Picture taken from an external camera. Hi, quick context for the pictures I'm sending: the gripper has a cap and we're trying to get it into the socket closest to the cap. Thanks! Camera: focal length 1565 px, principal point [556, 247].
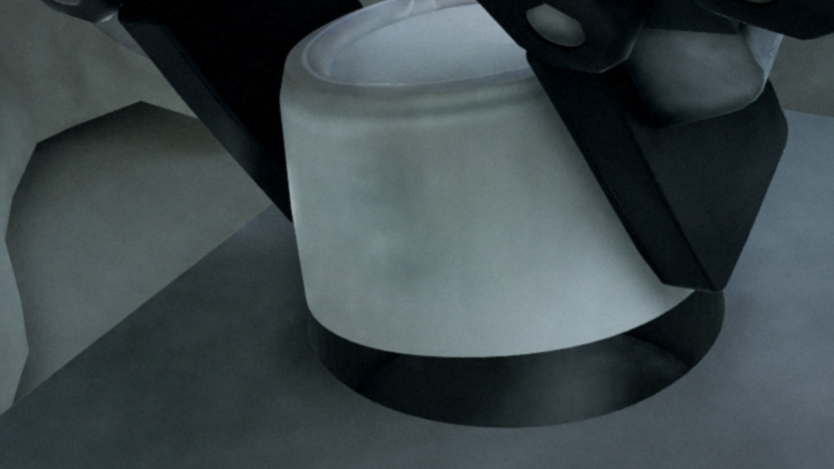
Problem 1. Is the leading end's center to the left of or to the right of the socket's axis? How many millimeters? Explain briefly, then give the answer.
Leading end at [511, 266], socket at [517, 303]
Gap along the axis ≈ 4.4 mm
Pushed straight in, it lands at [513, 300]
Its miss has a component of 3.7 px left
Scale that way ≈ 9.02 px/mm
Offset = 3.7 / 9.02 = 0.4 mm
Answer: Left, 0.4 mm
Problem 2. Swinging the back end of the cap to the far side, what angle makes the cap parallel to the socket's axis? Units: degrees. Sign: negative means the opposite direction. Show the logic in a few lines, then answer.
Leading end at [511, 266]
20 mm back along its center line: [490, 93]
If it were straight, that would be at [501, 100]
The difference has a component of 9.4 px to the far side
At about 4.04 px/mm, that's 9.4 / 4.04 = 2.3 mm
Its back end leans asin(2.3 / 20) = 7° that way, so its leading end points to the near side
Answer: -7
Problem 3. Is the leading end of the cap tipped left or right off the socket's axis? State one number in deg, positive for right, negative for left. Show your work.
Leading end at [511, 266]
20 mm back along its center line: [490, 93]
If it were straight, that would be at [501, 100]
The difference has a component of 11.2 px left
At about 9.63 px/mm, that's 11.2 / 9.63 = 1.2 mm
Its back end leans asin(1.2 / 20) = 3° that way, so its leading end points right
Answer: +3
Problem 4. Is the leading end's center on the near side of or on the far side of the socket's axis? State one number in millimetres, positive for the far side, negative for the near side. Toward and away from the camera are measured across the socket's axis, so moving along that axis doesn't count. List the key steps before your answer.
Leading end at [511, 266], socket at [517, 303]
Gap along the axis ≈ 4.4 mm
Pushed straight in, it lands at [513, 300]
Its miss has a component of 3.2 px to the far side
Scale that way ≈ 4.81 px/mm
Offset = 3.2 / 4.81 = 0.7 mm
Answer: +0.7
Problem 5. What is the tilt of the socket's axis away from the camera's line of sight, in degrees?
58 degrees
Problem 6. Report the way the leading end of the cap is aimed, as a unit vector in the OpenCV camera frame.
[0.10, 0.91, 0.40]
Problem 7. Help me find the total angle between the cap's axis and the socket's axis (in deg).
7 degrees
